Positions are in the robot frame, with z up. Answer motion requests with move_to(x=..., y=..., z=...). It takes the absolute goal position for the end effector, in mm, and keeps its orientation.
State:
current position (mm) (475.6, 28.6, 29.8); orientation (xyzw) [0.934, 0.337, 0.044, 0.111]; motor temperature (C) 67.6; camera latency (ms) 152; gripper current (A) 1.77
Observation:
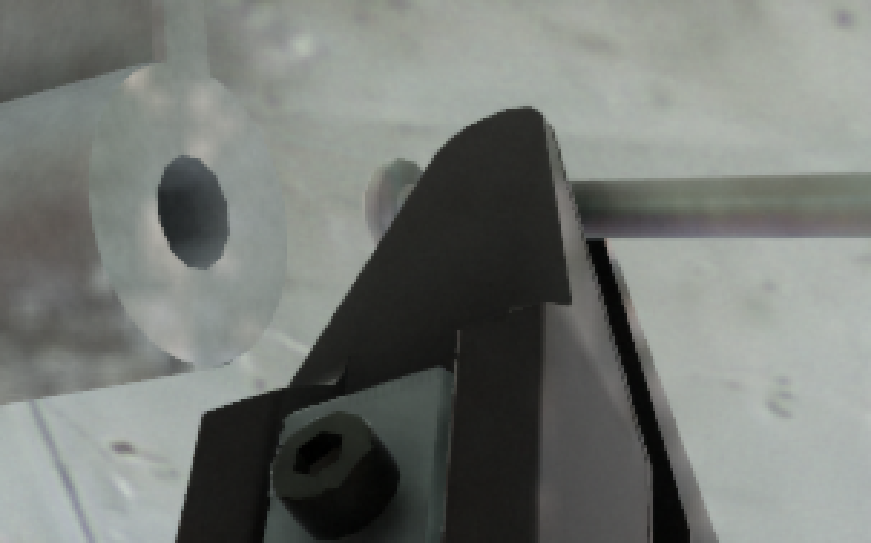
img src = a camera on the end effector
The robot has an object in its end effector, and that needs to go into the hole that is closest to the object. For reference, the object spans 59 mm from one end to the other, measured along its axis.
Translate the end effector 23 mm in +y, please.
move_to(x=475.6, y=51.6, z=29.8)
